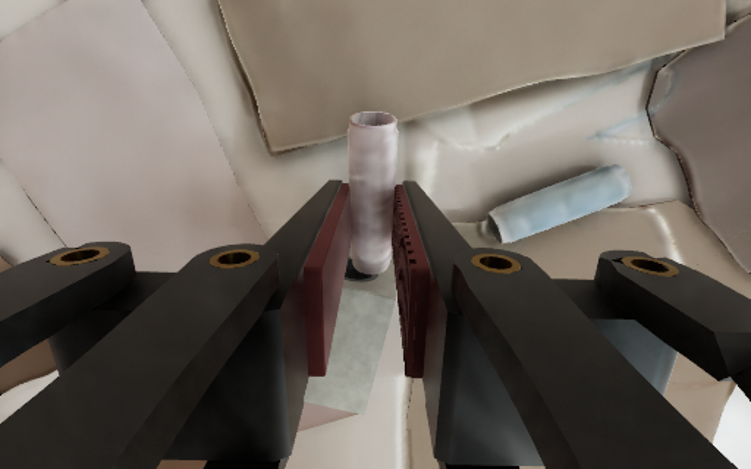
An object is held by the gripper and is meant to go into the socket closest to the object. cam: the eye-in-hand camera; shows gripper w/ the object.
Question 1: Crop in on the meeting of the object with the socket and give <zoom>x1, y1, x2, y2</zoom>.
<zoom>240, 90, 470, 320</zoom>
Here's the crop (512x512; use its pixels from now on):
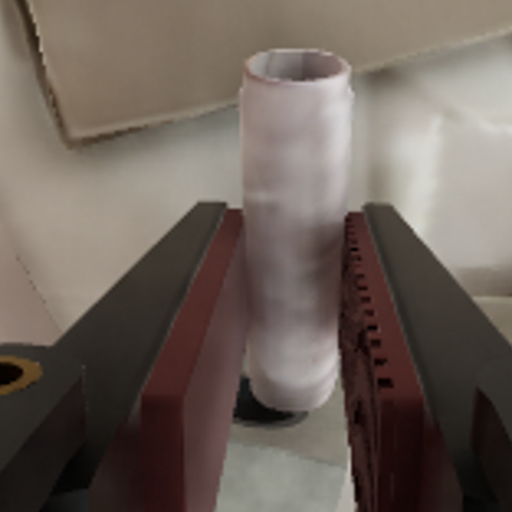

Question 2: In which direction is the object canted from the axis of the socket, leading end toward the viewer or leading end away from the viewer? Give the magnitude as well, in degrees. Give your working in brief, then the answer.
If it were straight, the object would be seen about 66° from end-on
It's seen about 50° from end-on
Its tail end leans 66 - 50 = 16° toward the viewer, so its leading end points away from the viewer
Final answer: 16 degrees away

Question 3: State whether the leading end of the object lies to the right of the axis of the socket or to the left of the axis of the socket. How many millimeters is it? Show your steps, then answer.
Leading end at (292, 385), socket at (249, 398)
Gap along the axis ≈ 3.9 mm
Pushed straight in, it lands at (287, 405)
Its miss has a component of 39.0 px to the right
Scale that way ≈ 5.88 px/mm
Offset = 39.0 / 5.88 = 6.6 mm
Final answer: 6.6 mm right

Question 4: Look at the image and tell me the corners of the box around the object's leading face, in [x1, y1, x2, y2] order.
[251, 359, 333, 413]

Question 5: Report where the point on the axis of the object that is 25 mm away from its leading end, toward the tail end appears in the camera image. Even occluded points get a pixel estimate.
(293, 259)

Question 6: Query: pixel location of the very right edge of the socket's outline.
(298, 409)

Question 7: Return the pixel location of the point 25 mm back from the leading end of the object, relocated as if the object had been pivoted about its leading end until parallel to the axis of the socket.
(326, 245)

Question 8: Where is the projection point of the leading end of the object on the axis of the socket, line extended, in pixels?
(253, 377)
